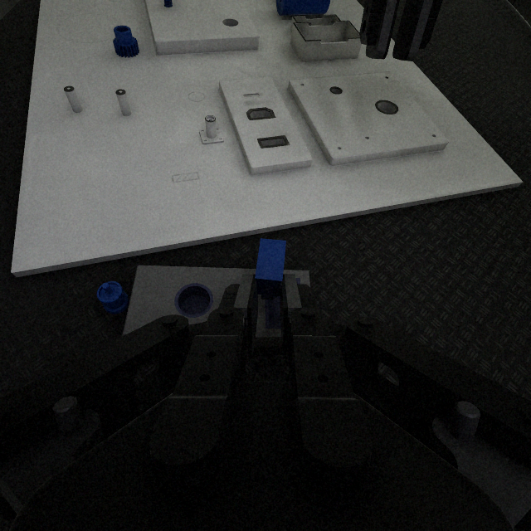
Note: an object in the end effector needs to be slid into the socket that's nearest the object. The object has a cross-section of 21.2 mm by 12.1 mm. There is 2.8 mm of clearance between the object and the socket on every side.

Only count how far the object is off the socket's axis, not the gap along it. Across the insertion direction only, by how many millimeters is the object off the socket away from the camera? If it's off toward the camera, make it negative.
-2.3 mm
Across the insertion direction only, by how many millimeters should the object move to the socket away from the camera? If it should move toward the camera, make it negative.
+2.3 mm
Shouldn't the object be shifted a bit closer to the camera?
No
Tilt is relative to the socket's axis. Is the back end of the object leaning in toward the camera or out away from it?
toward
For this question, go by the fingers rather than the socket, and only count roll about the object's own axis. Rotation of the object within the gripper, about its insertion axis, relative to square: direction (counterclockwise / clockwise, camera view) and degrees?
clockwise, 6°
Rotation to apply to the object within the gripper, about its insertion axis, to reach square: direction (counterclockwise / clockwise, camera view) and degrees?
counterclockwise, 6°
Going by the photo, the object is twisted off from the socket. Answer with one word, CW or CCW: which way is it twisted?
CW
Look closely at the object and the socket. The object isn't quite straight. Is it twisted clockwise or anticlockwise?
clockwise
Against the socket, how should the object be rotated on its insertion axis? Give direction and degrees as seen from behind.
Anticlockwise 7°
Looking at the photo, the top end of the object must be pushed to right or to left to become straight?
right
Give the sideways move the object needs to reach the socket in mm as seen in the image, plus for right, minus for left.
+9.1 mm
